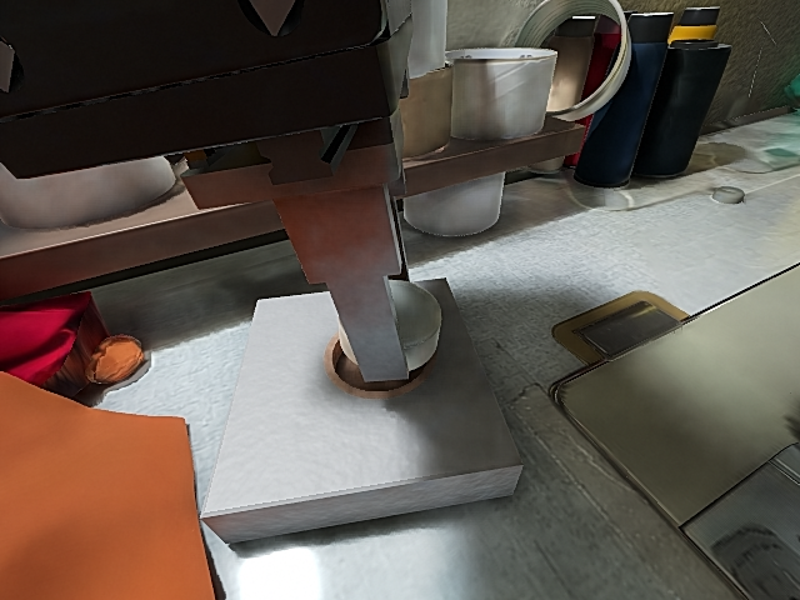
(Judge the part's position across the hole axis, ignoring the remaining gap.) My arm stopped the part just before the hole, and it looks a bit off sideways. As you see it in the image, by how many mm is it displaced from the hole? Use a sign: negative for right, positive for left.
-4 mm

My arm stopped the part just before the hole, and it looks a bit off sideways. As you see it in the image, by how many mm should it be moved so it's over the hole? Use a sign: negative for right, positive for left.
+4 mm

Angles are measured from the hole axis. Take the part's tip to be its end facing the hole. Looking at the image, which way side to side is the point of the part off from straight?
Left

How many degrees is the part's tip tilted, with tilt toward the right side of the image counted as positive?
-6.0°

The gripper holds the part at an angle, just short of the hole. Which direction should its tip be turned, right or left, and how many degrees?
Right, 6.0 degrees
